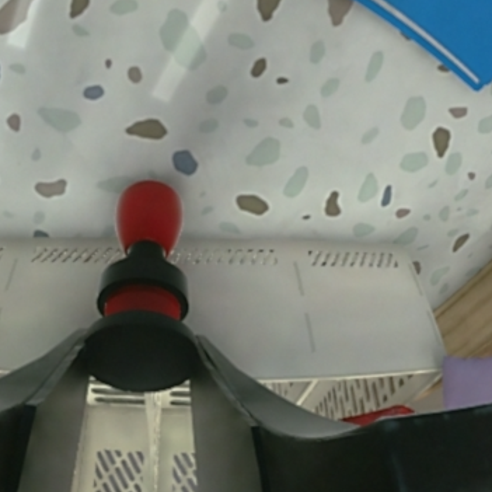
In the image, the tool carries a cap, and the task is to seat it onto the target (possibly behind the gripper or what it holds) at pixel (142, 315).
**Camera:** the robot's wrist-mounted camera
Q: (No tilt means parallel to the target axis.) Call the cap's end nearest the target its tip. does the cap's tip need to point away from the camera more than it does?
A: no
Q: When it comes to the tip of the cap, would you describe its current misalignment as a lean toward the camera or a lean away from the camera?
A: Away
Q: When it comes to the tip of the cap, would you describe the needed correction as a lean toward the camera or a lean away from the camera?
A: Toward
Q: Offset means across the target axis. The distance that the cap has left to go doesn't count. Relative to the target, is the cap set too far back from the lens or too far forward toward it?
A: Too far forward toward the lens, 14.6 mm.
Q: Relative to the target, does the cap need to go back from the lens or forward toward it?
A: Back from the lens, 14.6 mm.
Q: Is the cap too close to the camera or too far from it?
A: Too close
